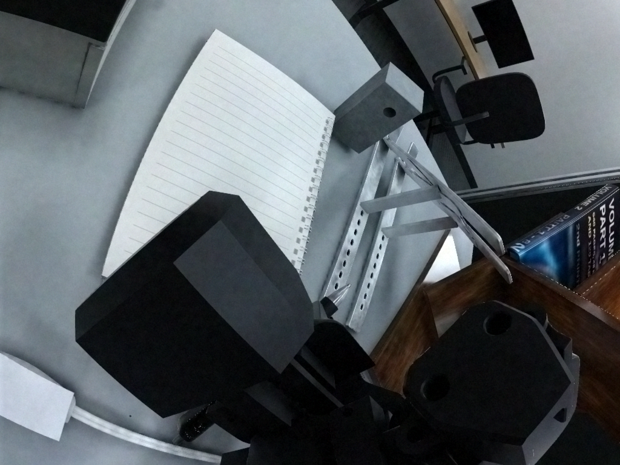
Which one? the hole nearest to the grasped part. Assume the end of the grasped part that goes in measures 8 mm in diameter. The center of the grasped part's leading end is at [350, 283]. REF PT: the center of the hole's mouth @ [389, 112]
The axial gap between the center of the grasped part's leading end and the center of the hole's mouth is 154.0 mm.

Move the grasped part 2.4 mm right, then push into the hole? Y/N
No. That move goes the wrong way. Tilt the grasped part's rear end 28 degrees right, pivoting on its leading end. Move the grasped part 2.4 mm left. Then slide it straight in.
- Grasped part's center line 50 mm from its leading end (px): [290, 342]
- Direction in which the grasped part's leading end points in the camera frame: [0.71, -0.64, 0.28]
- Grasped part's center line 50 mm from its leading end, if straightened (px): [327, 364]
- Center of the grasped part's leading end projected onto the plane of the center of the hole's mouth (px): [392, 113]
